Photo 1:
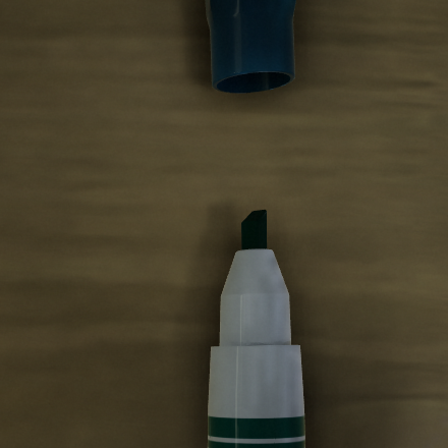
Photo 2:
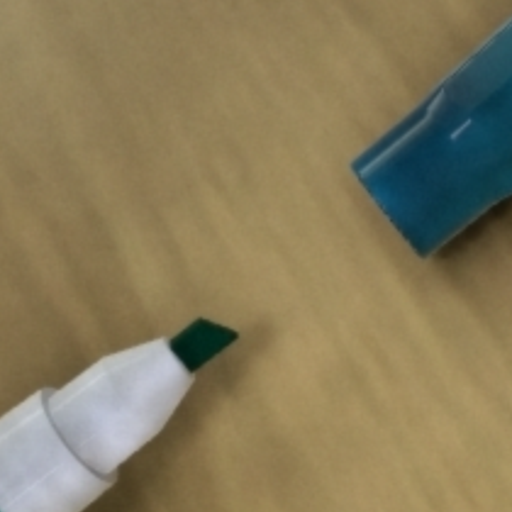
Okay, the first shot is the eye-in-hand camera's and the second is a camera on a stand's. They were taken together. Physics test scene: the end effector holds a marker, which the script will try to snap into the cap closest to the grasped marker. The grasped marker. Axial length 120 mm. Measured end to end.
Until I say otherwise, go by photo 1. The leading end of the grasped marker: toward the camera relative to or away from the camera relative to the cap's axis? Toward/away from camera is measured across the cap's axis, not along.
Toward
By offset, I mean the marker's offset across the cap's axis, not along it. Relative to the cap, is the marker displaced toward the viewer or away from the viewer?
Toward the viewer
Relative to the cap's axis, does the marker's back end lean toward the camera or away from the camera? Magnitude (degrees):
2 degrees toward
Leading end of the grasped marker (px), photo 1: (256, 209)
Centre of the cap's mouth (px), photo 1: (253, 82)
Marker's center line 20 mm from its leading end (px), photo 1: (256, 320)
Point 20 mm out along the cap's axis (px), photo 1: (257, 195)
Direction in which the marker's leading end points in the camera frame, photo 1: [-0.02, -1.00, -0.04]
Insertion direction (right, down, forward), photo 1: [-0.05, -1.00, -0.06]
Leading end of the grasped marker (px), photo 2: (231, 326)
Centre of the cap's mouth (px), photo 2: (385, 213)
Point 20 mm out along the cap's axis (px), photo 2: (255, 320)
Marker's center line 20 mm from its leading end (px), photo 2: (110, 419)
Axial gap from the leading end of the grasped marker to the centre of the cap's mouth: 22.7 mm
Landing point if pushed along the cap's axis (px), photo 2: (378, 204)
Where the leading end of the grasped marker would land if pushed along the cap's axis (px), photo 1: (251, 80)
